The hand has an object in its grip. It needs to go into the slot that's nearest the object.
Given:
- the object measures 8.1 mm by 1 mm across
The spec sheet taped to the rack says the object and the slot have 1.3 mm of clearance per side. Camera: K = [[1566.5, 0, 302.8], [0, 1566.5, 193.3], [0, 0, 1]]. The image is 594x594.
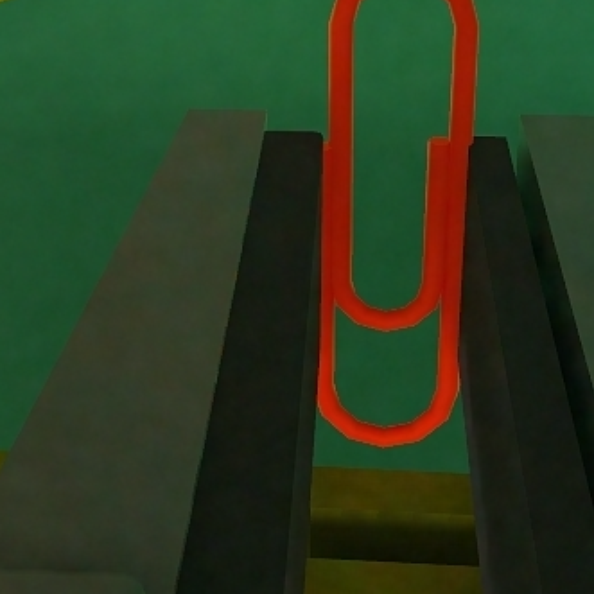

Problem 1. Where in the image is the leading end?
(383, 446)

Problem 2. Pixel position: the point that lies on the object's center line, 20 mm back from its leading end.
(392, 104)

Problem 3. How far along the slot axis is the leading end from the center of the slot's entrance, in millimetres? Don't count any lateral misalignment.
2.8 mm

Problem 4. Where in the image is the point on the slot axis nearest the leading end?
(402, 500)

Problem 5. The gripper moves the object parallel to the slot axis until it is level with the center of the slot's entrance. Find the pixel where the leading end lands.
(382, 482)

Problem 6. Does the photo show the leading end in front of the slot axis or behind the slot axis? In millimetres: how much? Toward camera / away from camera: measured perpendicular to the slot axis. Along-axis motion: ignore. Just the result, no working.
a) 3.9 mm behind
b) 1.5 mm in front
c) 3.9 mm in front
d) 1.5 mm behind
a

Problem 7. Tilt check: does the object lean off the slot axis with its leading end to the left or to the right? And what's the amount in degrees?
right, 1°

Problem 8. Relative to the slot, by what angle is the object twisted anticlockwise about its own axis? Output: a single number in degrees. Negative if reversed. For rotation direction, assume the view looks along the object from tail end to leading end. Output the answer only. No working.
0

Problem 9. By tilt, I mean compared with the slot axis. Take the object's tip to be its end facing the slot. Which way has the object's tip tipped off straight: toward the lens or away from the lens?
Toward the lens, by 12°.

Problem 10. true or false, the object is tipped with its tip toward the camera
true
